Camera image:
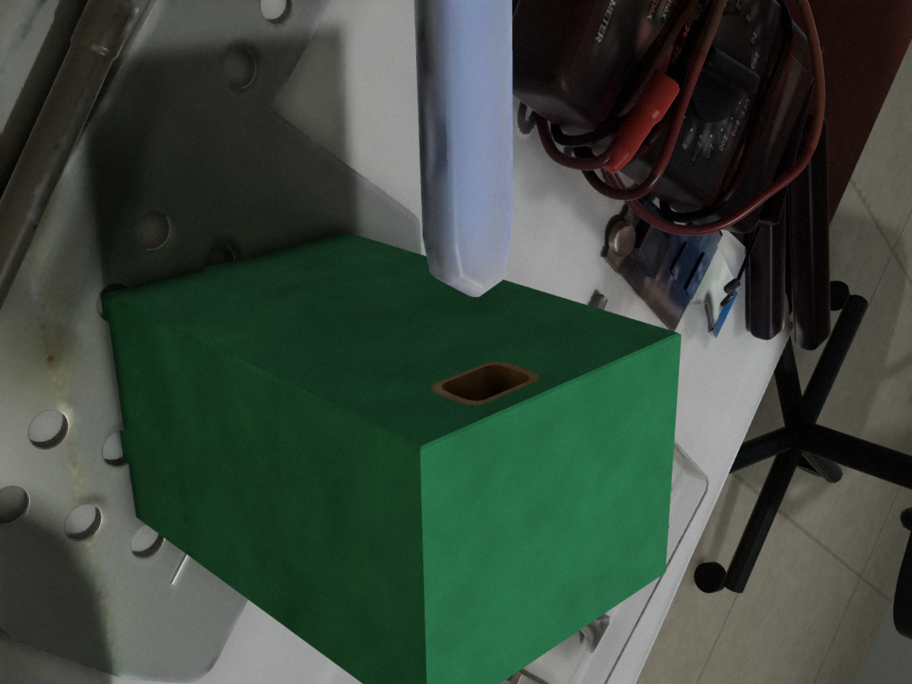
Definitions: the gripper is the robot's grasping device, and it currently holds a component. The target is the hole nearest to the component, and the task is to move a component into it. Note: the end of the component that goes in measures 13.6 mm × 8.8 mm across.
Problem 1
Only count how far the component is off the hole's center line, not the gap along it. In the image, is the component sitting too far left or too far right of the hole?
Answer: Left

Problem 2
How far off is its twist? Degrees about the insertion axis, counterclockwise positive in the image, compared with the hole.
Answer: -12

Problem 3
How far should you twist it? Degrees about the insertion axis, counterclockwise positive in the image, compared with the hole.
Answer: +12

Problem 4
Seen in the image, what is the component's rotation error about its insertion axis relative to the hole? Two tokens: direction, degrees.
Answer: clockwise 12
